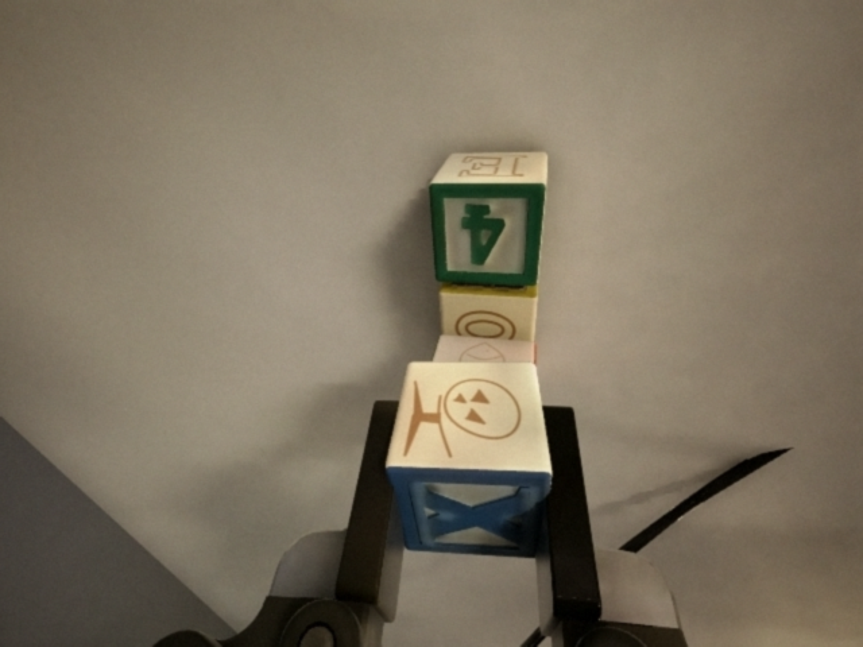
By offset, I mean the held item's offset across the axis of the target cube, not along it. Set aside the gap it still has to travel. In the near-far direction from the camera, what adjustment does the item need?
Move it nearer the camera.
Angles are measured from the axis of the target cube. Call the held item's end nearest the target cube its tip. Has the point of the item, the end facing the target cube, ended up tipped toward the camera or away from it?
Away from it
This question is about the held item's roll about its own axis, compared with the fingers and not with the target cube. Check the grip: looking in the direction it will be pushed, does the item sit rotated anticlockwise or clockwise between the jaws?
It sits rotated anticlockwise between the jaws.
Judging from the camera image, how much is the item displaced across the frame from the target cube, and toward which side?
0.9 mm toward the right
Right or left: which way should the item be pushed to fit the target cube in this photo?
It should be pushed to the left.
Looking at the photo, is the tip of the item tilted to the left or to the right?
To the left.
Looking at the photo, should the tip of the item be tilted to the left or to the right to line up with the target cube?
To the right.
